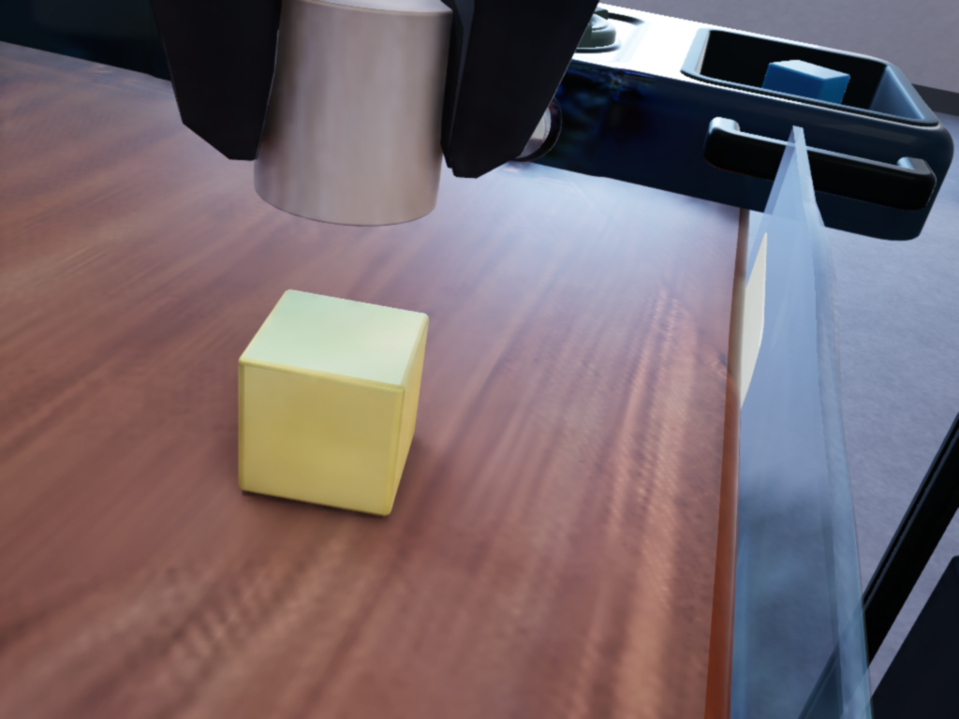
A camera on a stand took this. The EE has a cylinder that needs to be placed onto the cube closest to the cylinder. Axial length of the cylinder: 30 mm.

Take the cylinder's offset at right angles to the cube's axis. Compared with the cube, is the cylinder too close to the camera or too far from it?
Too close
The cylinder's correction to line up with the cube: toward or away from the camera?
Away
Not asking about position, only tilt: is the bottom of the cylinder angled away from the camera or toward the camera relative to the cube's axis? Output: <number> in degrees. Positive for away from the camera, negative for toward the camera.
-1
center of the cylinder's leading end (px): [347, 192]
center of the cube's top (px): [340, 334]
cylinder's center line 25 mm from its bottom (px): [358, 28]
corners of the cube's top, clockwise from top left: [285, 286], [431, 312], [405, 389], [235, 359]
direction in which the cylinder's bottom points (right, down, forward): [-0.14, 0.86, 0.49]
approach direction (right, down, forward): [-0.14, 0.85, 0.51]
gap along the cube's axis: 32 mm
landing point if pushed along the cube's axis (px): [335, 360]
